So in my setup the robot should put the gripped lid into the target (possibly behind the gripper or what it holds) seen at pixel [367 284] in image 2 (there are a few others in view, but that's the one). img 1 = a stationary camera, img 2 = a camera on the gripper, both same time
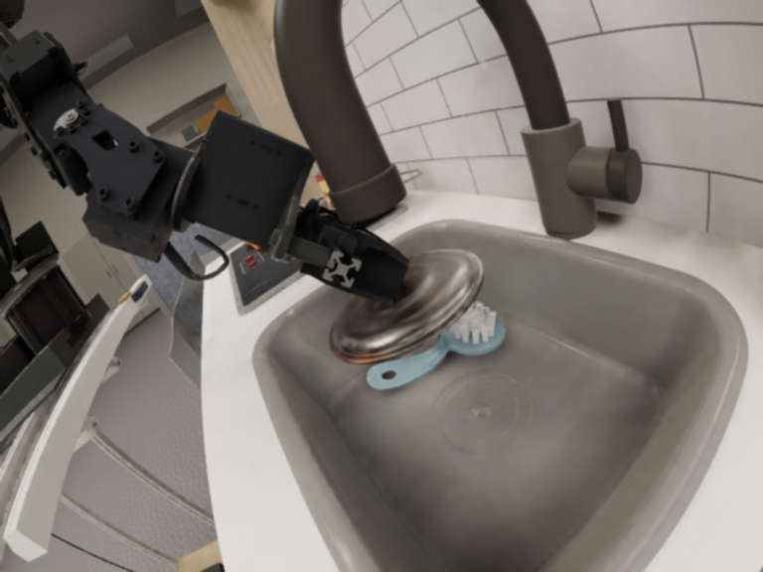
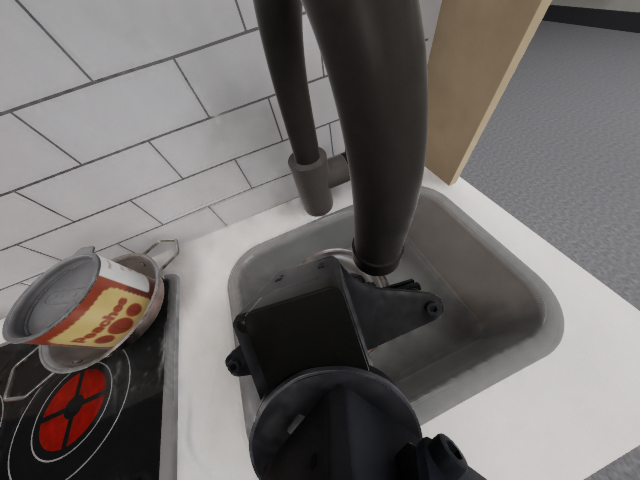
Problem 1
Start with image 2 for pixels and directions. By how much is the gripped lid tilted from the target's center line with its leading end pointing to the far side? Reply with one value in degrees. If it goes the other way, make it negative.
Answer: +6.0
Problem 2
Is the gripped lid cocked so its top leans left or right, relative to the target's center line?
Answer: Left
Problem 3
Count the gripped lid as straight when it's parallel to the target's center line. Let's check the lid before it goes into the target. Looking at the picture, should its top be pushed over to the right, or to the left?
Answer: Right
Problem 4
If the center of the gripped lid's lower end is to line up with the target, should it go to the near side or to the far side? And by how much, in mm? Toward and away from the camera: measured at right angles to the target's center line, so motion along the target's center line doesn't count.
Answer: Far side, 13 mm
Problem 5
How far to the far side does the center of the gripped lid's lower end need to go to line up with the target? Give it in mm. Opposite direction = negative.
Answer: +13
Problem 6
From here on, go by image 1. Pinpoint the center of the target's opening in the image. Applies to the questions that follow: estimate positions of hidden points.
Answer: (445, 329)
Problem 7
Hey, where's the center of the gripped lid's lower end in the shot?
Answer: (402, 300)
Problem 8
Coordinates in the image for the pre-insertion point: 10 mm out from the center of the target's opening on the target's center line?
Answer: (439, 313)
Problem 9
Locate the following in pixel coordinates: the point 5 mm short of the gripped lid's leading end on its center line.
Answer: (398, 293)
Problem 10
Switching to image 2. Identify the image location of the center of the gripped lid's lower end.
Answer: (334, 299)
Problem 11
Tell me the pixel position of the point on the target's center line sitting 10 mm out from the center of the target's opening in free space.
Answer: (367, 279)
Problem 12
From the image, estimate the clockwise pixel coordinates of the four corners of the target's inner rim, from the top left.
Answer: (233, 261), (417, 181), (570, 318), (270, 479)
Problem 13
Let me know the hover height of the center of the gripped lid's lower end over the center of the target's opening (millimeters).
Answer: 6 mm
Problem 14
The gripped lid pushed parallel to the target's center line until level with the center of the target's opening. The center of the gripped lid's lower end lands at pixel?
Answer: (335, 301)
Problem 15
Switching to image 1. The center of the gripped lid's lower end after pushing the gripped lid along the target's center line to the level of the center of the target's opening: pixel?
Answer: (407, 309)
